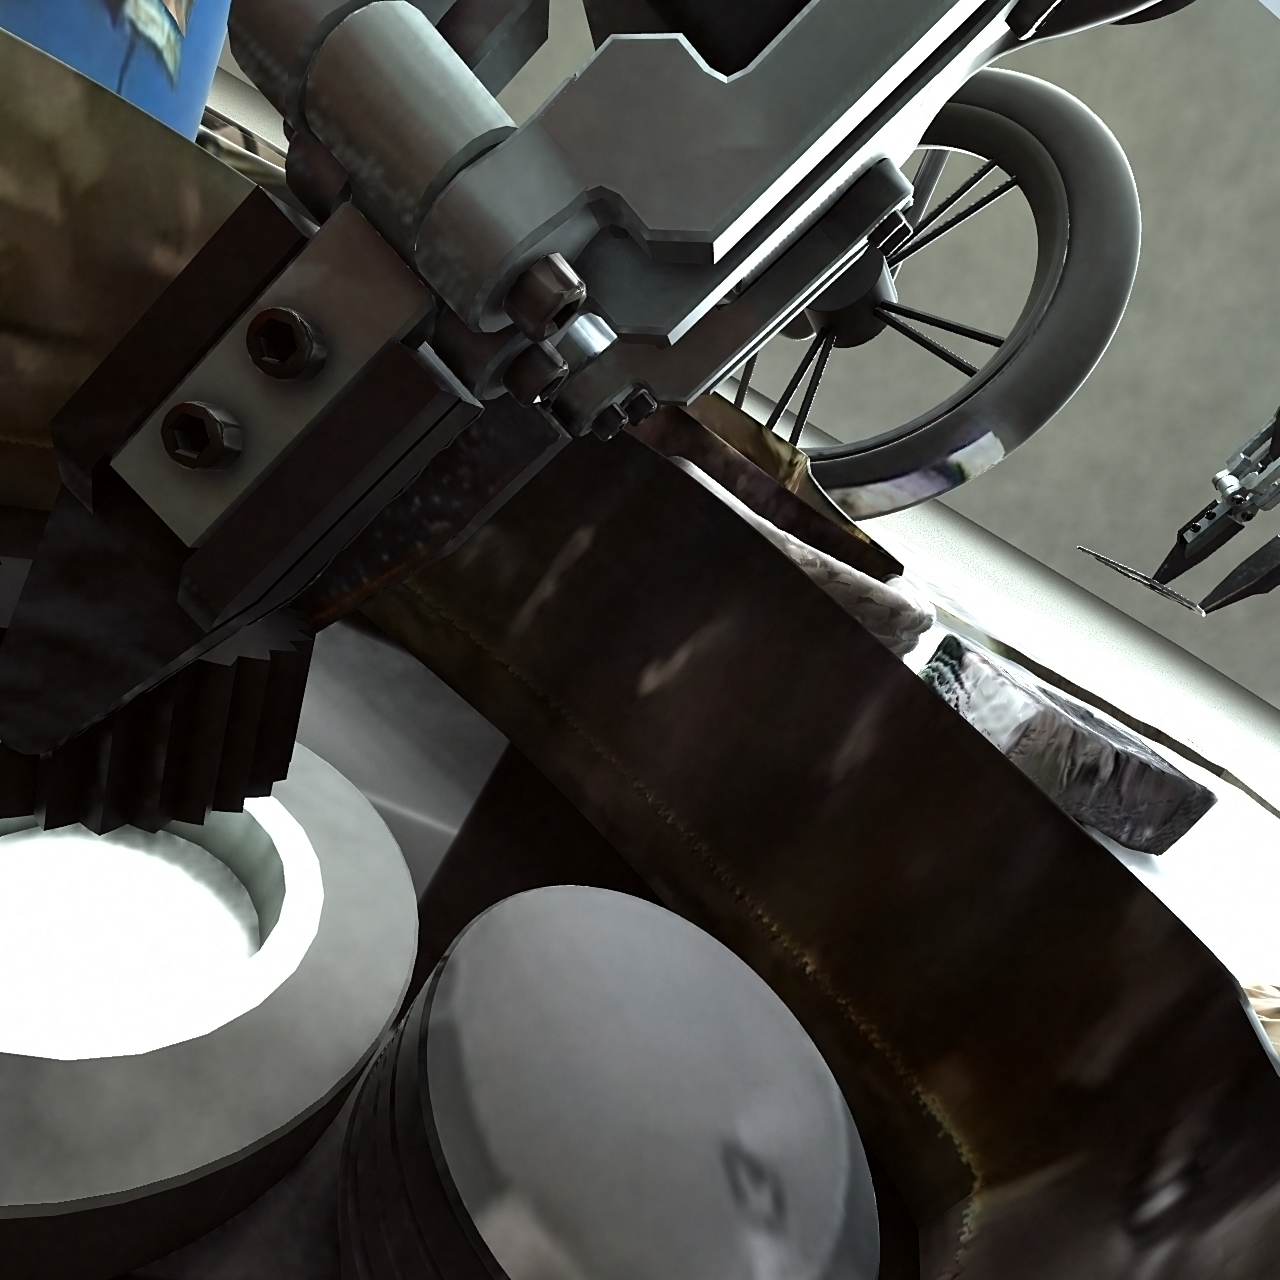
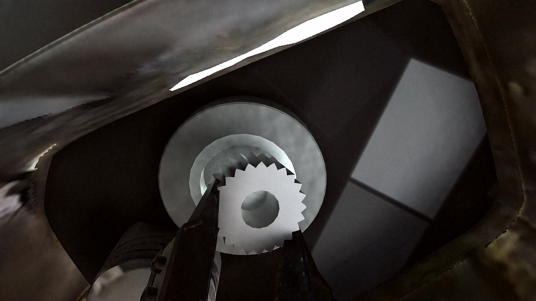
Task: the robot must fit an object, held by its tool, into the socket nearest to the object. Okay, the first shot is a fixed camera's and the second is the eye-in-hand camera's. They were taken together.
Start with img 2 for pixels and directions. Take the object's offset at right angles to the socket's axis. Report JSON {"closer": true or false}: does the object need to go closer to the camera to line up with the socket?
{"closer": false}

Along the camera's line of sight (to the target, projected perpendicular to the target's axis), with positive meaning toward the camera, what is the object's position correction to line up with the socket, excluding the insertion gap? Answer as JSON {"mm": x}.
{"mm": -4}

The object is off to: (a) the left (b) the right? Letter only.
b

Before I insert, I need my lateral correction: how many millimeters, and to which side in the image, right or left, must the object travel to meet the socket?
4 mm, left

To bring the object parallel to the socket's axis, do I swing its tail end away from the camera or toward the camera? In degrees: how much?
9.3° away

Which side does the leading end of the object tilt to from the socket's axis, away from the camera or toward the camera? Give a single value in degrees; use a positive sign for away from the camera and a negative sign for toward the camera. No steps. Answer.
9.3

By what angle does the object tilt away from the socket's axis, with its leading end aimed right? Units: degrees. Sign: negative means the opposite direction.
-11.5

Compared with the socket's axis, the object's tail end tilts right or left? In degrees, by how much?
11.5° right
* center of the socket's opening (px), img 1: (120, 871)
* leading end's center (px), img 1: (127, 750)
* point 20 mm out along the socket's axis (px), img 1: (161, 761)
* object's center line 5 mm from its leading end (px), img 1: (132, 716)
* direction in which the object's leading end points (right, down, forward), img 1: [-0.28, 0.92, 0.25]
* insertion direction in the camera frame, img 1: [-0.49, 0.80, 0.35]
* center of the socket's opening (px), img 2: (243, 185)
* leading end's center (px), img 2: (250, 194)
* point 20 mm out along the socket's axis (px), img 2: (241, 203)
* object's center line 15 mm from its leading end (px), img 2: (257, 205)
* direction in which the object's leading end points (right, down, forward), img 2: [-0.24, -0.18, 0.95]
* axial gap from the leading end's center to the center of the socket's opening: 17 mm
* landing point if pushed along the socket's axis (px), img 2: (250, 178)
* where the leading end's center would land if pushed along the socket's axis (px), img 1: (94, 846)

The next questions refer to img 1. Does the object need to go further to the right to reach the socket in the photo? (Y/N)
Y

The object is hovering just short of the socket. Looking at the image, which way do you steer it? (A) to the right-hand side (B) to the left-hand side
A
